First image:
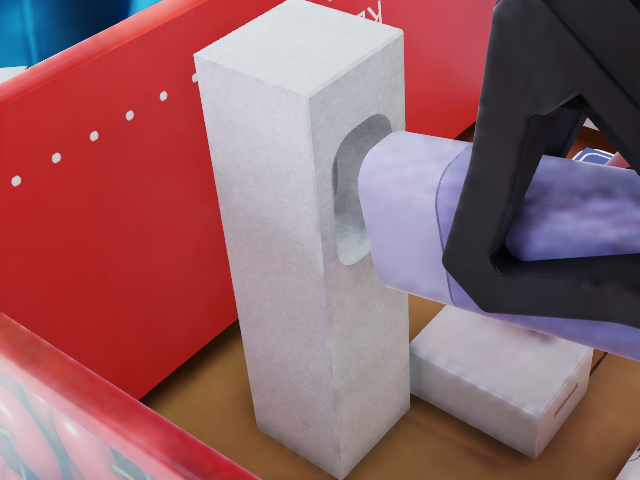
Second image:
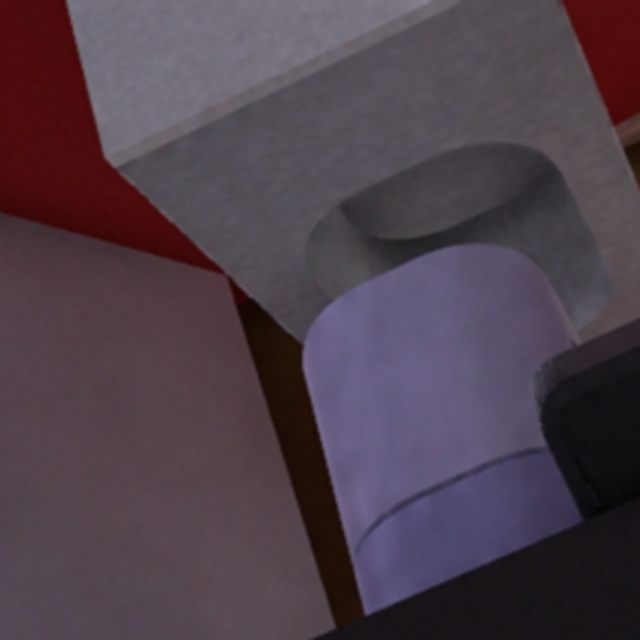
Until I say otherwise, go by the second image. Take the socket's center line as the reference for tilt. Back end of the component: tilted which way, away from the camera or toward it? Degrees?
Toward the camera, 10°
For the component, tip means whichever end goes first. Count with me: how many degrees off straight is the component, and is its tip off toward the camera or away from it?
10 degrees, away from the camera.
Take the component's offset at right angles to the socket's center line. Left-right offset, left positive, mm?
3.4 mm
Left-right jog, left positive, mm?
-3.4 mm
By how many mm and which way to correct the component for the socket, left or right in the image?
3.4 mm right
